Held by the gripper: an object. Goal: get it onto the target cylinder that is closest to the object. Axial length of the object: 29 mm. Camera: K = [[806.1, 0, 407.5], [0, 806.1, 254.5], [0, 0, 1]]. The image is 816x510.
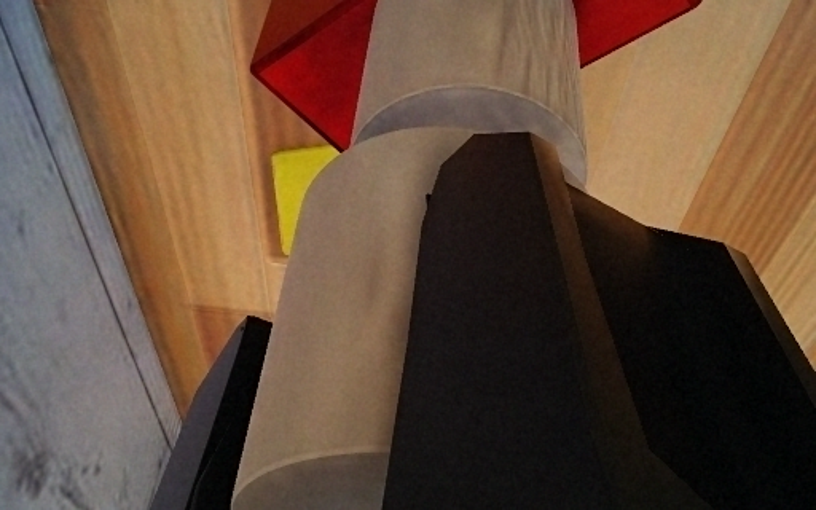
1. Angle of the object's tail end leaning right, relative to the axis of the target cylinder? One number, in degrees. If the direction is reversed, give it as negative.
0
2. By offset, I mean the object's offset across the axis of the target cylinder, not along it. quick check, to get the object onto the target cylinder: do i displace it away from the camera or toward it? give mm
away from the camera, 10 mm
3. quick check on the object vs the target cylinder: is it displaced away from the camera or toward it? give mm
toward the camera, 10 mm
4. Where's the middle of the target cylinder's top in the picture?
(465, 182)
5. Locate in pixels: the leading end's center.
(447, 236)
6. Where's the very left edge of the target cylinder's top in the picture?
(345, 176)
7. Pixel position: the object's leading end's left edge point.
(300, 227)
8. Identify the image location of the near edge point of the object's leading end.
(452, 122)
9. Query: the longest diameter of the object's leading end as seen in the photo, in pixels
301
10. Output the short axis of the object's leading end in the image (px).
198
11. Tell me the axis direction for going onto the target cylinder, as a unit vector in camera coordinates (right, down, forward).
[0.08, -0.78, 0.62]
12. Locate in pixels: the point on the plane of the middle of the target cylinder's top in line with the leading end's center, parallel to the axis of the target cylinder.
(455, 118)
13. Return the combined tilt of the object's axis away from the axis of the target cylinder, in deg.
1
